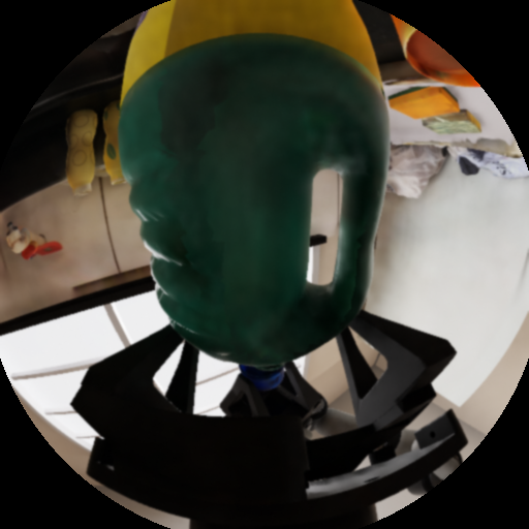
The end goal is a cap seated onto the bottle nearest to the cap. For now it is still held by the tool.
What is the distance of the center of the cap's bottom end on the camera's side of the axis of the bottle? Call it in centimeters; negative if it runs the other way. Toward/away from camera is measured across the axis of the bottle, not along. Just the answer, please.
-0.5
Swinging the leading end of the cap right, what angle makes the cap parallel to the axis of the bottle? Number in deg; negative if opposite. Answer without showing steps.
2
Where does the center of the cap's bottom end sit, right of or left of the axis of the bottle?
Left
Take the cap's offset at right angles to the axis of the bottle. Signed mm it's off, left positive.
5 mm
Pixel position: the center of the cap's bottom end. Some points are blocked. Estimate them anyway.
(261, 359)
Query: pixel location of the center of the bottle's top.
(268, 355)
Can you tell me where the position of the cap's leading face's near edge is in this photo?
(262, 378)
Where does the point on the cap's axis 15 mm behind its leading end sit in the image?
(263, 371)
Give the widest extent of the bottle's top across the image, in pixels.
40
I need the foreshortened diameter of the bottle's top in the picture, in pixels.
30
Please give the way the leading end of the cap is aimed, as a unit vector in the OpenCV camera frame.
[-0.10, -0.92, -0.37]
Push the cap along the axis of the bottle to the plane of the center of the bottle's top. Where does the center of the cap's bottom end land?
(260, 350)
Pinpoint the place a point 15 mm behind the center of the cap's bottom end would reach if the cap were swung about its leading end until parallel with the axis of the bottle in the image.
(262, 371)
